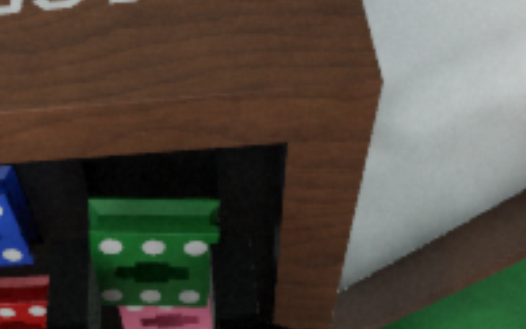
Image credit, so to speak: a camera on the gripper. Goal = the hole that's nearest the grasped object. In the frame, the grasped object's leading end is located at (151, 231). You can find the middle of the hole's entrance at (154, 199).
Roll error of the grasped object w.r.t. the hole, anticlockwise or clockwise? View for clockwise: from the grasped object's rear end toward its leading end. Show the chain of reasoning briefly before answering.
Across its leading end, its midline runs from (94, 230) to (209, 232)
Matched to the hole, that would run from (95, 235) to (209, 227)
So it's rolled about 8° clockwise
=> clockwise
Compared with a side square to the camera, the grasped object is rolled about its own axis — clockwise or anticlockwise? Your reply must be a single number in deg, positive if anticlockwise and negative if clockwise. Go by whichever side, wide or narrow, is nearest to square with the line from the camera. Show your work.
Across its leading end, its midline runs from (94, 230) to (209, 232)
Square to the camera, that would run from (94, 232) to (209, 231)
So it's rolled about 2° clockwise
=> -2
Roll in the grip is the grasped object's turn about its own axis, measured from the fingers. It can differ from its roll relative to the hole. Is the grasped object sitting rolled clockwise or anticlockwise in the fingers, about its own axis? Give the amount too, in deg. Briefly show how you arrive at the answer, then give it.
Across its leading end, its midline runs from (94, 230) to (209, 232)
Square in the fingers, that would run from (95, 234) to (209, 229)
So it's rolled about 6° clockwise
=> clockwise, 6°
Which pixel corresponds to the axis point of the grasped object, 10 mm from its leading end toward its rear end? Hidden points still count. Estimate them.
(151, 269)
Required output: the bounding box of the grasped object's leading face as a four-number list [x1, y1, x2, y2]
[92, 191, 215, 267]
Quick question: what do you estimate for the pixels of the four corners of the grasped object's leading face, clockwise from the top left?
(92, 191), (215, 193), (203, 267), (96, 265)
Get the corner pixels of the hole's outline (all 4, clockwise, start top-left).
(79, 160), (216, 150), (219, 233), (101, 240)
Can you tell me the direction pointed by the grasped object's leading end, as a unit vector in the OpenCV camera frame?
[0.02, -0.80, 0.60]
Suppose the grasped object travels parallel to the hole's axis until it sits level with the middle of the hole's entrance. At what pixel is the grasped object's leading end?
(151, 198)
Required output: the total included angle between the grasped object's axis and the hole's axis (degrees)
3°
